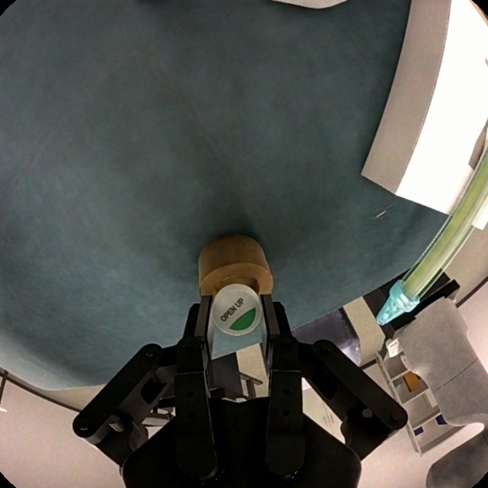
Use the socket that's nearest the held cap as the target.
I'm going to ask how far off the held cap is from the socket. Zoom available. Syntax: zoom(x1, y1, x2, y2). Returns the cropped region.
zoom(170, 230, 280, 340)
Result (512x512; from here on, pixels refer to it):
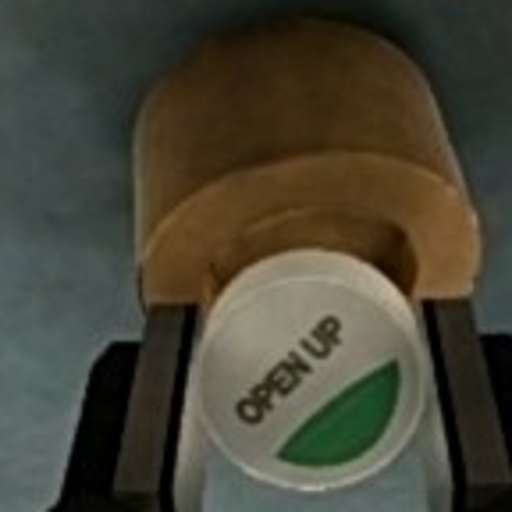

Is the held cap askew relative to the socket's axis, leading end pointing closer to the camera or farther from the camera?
farther

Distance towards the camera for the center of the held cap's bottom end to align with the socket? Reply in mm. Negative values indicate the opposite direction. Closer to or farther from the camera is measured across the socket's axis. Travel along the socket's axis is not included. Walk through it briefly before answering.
Leading end at [311, 355], socket at [313, 282]
Gap along the axis ≈ 12.0 mm
Pushed straight in, it lands at [300, 291]
Its miss has a component of 6.4 px farther from the camera
Scale that way ≈ 4.28 px/mm
Offset = 6.4 / 4.28 = 1.5 mm
Answer: 1.5
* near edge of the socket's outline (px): [300, 208]
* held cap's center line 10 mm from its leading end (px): [310, 377]
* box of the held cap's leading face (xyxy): [202, 249, 420, 454]
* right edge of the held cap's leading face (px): [419, 336]
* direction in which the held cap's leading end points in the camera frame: [-0.02, -0.03, 1.00]
